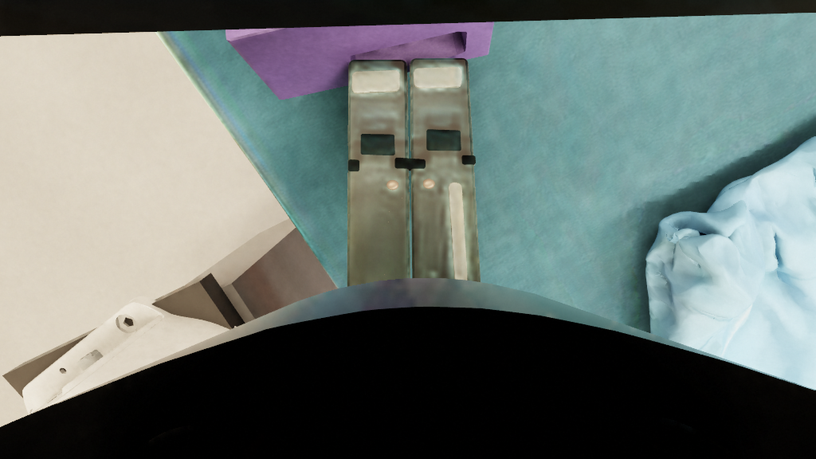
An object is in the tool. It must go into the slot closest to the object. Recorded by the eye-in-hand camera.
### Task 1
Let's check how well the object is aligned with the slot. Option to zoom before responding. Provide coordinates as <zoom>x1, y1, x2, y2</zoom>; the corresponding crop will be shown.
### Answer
<zoom>190, 0, 590, 400</zoom>
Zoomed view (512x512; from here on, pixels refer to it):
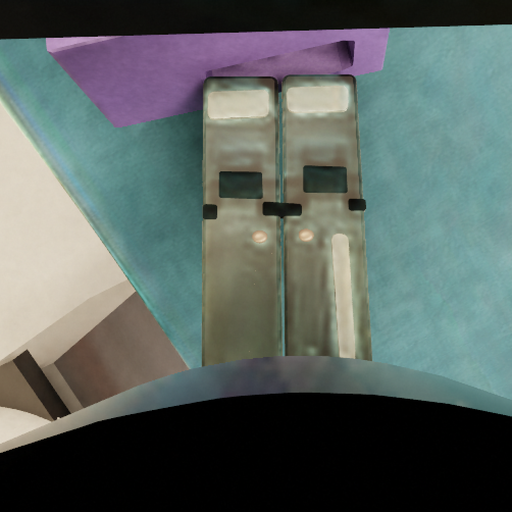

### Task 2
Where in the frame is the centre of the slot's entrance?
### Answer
[278, 70]

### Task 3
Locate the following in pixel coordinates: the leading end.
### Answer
[279, 85]

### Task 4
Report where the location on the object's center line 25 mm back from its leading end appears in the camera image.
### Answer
[280, 144]

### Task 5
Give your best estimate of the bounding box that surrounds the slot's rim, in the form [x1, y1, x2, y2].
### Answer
[198, 37, 355, 99]

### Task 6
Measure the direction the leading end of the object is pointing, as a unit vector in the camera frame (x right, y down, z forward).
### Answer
[-0.01, -0.98, 0.17]

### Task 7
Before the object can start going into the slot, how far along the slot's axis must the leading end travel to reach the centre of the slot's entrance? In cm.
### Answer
0.46 cm

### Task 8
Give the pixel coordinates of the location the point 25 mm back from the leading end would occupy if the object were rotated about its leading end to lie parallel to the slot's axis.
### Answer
[290, 143]

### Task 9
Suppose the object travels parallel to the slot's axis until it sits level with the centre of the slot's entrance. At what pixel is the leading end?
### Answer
[277, 74]

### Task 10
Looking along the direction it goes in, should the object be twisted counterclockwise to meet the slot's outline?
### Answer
Yes.

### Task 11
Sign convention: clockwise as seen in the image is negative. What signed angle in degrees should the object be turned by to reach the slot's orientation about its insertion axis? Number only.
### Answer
5

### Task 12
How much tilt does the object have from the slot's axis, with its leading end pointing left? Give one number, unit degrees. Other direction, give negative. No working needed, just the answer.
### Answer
-9

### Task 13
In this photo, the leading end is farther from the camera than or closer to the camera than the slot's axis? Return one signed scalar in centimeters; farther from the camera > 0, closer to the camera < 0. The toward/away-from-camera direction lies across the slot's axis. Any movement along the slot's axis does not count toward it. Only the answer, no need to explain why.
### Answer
+0.23

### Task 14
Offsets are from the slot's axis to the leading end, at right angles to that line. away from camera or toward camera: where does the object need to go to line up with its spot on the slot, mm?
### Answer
toward camera, 2.3 mm

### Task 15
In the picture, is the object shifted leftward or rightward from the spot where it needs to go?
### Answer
It's shifted leftward.

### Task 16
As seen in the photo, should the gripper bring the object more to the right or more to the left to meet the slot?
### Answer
It should bring it more to the right.
